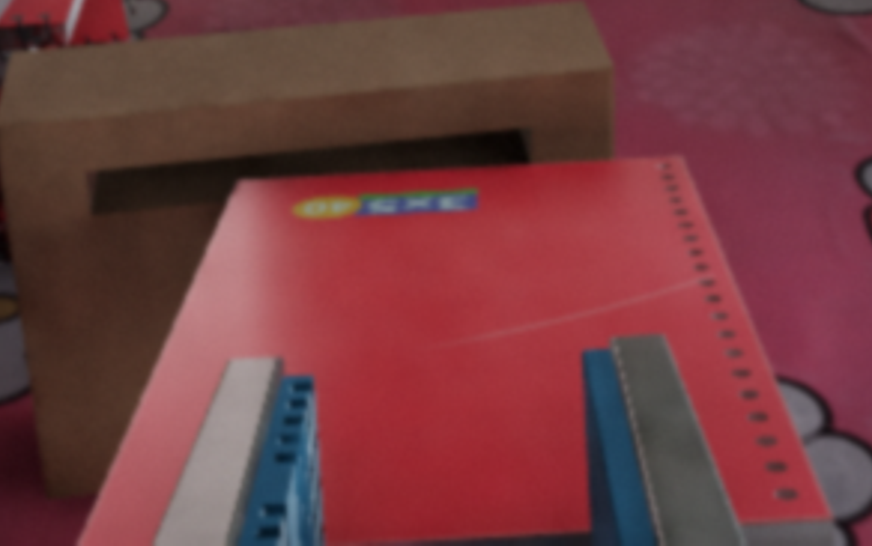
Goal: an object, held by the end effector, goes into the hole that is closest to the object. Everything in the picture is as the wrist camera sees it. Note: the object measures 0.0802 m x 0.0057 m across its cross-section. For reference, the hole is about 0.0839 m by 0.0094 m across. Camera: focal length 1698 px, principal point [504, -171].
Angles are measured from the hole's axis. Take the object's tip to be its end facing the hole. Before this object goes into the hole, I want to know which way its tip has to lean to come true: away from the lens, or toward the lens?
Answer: Toward the lens

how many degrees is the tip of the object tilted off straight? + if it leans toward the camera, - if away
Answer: -14°

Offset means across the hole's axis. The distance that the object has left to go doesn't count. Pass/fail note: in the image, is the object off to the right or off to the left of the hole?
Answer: Off to the right

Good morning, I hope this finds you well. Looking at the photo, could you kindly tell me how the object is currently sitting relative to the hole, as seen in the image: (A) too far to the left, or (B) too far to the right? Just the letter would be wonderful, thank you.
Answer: B

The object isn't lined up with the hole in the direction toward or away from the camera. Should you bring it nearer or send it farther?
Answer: Farther

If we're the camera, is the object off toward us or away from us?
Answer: toward us

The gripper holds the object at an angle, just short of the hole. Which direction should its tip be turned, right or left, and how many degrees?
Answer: Left, 6 degrees

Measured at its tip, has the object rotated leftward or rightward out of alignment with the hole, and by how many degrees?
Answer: Rightward, 6°
